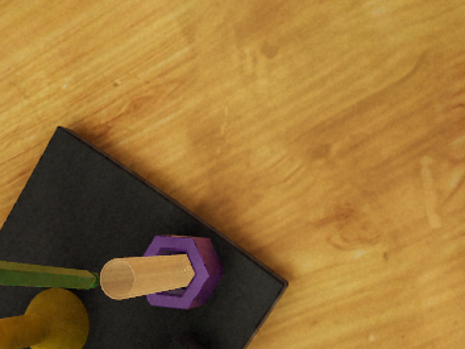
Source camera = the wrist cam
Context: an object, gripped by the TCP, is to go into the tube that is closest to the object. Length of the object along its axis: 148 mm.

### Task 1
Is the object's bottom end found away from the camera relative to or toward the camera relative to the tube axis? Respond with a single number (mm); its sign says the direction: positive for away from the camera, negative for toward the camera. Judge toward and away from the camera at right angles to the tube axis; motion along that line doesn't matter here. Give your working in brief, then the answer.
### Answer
Leading end at (94, 280), tube at (118, 279)
Gap along the axis ≈ 14.5 mm
Pushed straight in, it lands at (113, 278)
Its miss has a component of 4.7 px away from the camera
Scale that way ≈ 2.96 px/mm
Offset = 4.7 / 2.96 = 1.6 mm
Final answer: 1.6

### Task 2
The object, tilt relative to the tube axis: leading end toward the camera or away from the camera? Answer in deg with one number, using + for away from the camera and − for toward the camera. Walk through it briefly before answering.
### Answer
If it were straight, the object would be seen about 24° from end-on
It's seen about 20° from end-on
Its rear end leans 24 - 20 = 4° toward the camera, so its leading end points away from the camera
Final answer: 4

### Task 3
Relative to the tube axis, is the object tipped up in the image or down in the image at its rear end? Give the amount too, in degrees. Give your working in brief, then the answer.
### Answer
Leading end at (94, 280)
50 mm back along its center line: (23, 274)
If it were straight, that would be at (9, 289)
The difference has a component of 13.2 px up in the image
At about 4.28 px/mm, that's 13.2 / 4.28 = 3.1 mm
Its rear end leans asin(3.1 / 50) = 4° that way, so its leading end points down in the image
Final answer: up, 4°
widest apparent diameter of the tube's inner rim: 35 px
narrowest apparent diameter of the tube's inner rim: 31 px
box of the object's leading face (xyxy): [87, 272, 101, 287]
